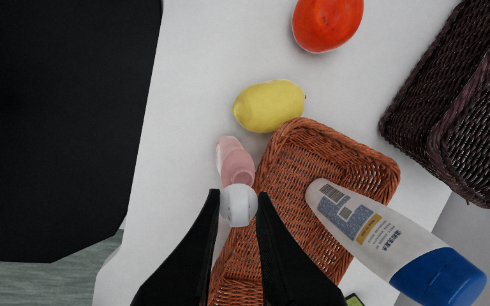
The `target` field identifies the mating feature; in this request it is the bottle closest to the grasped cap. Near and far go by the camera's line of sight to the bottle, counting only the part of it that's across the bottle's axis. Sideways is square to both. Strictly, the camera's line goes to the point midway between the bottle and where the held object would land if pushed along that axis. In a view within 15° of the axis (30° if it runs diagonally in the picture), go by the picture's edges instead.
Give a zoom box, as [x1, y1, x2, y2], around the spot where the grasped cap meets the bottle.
[170, 150, 270, 250]
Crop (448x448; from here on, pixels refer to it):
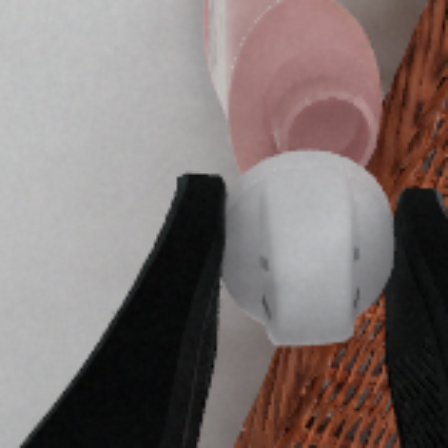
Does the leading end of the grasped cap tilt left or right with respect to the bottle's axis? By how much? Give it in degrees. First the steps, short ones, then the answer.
Leading end at (304, 229)
10 mm back along its center line: (309, 263)
If it were straight, that would be at (316, 261)
The difference has a component of 7.8 px left
At about 6.8 px/mm, that's 7.8 / 6.8 = 1.1 mm
Its tail end leans asin(1.1 / 10) = 6° that way, so its leading end points right
=> Right, 6°
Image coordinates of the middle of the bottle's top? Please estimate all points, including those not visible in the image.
(328, 138)
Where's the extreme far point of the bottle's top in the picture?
(347, 179)
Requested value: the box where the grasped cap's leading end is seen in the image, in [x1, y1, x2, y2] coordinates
[216, 148, 391, 306]
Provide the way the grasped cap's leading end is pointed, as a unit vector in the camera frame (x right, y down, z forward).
[-0.10, -0.27, 0.96]
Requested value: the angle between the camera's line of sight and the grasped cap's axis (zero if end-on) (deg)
30°
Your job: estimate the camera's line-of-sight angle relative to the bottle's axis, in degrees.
25°
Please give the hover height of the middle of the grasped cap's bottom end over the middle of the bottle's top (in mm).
25.3 mm
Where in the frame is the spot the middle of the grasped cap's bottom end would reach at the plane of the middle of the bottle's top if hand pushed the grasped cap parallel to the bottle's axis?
(279, 164)
